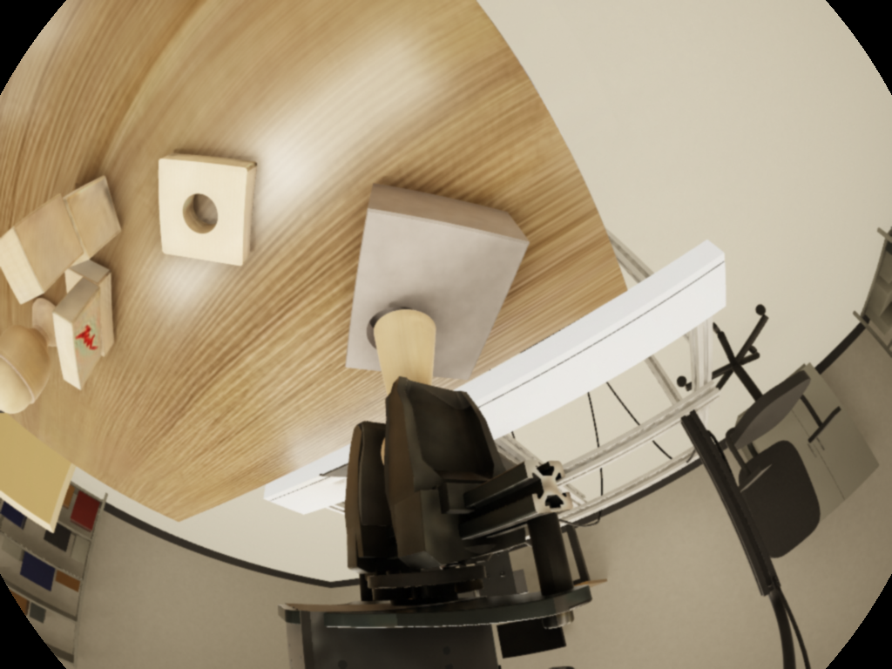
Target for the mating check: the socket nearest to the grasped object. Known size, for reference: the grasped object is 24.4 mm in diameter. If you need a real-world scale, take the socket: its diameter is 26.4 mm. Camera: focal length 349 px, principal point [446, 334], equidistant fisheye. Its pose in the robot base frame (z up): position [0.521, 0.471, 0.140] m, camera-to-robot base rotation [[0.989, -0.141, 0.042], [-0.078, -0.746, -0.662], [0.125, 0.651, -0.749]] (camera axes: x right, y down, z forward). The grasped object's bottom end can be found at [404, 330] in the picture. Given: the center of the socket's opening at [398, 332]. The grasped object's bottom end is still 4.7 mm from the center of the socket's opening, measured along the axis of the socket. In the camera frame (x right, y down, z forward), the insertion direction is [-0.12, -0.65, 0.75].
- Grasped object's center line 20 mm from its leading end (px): [407, 373]
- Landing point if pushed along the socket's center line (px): [404, 323]

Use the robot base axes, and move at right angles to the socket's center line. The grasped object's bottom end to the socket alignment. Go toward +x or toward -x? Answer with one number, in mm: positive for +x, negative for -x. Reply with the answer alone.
-3

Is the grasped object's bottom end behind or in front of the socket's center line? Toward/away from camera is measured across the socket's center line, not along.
In front

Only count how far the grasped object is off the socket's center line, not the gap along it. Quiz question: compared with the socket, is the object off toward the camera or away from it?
Toward it

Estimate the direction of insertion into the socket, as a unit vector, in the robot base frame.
[0.00, 0.00, -1.00]

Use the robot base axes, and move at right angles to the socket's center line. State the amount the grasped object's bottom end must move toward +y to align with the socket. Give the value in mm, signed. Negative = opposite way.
-4

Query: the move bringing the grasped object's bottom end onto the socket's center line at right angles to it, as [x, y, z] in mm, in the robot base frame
[-3.1, -4.4, 0.0]

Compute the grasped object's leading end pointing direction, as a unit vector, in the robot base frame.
[0.01, 0.15, -0.99]

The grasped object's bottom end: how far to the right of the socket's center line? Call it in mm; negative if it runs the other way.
3

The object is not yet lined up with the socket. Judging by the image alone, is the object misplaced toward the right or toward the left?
Toward the right

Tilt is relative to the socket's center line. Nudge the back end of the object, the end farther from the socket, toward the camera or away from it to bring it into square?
Toward the camera

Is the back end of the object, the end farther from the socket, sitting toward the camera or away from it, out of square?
Away from it
